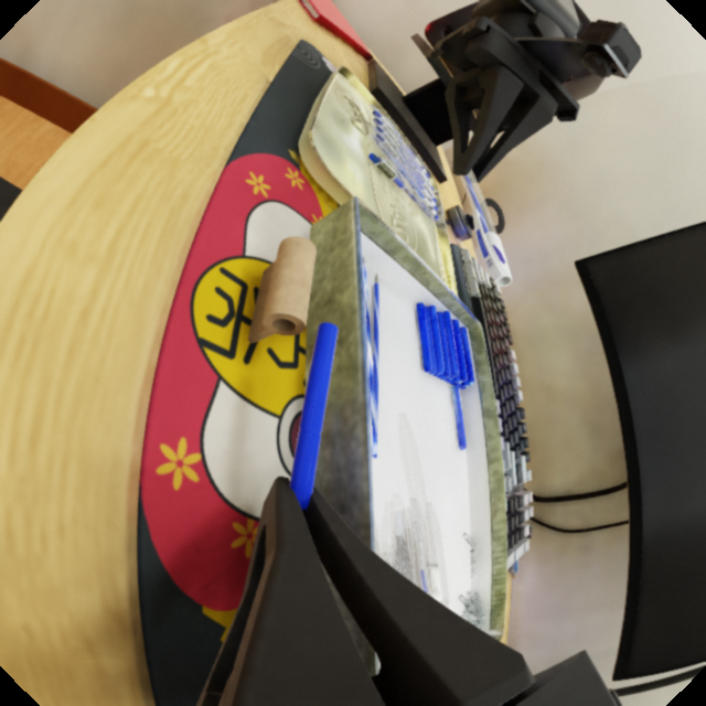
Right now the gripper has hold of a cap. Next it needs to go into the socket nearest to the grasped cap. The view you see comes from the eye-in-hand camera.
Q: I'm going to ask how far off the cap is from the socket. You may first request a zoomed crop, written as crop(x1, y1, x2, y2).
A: crop(250, 260, 450, 460)
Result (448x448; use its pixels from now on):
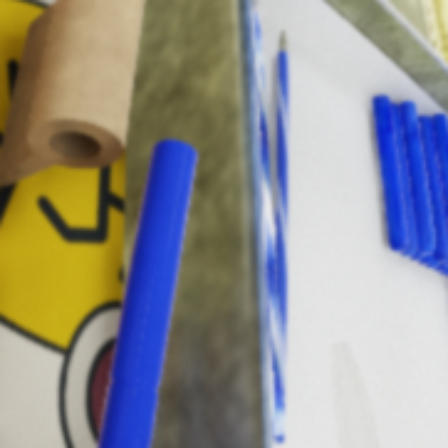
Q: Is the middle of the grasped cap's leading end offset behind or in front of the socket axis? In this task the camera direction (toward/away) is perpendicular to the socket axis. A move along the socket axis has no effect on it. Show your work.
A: Leading end at [175, 150], socket at [75, 145]
Gap along the axis ≈ 2.3 mm
Pushed straight in, it lands at [176, 136]
Its miss has a component of 21.6 px toward the viewer
Scale that way ≈ 3.44 px/mm
Offset = 21.6 / 3.44 = 6.3 mm
=> In front
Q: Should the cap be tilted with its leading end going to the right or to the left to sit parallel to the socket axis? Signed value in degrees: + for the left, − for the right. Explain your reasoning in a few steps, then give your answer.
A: Leading end at [175, 150]
30 mm back along its center line: [138, 356]
If it were straight, that would be at [158, 356]
The difference has a component of 18.8 px to the left
At about 7.84 px/mm, that's 18.8 / 7.84 = 2.4 mm
Its back end leans asin(2.4 / 30) = 5° that way, so its leading end points to the right
=> 5
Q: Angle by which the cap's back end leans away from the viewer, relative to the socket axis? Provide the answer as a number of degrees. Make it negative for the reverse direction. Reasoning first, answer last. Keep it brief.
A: If it were straight, the cap would be seen about 60° from end-on
It's seen about 63° from end-on
Its back end leans 63 - 60 = 3° away from the viewer, so its leading end points toward the viewer
=> 3
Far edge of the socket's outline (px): [75, 158]
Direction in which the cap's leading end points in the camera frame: [0.13, -0.91, 0.39]
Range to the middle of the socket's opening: 11.1 cm
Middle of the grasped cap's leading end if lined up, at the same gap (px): [72, 158]
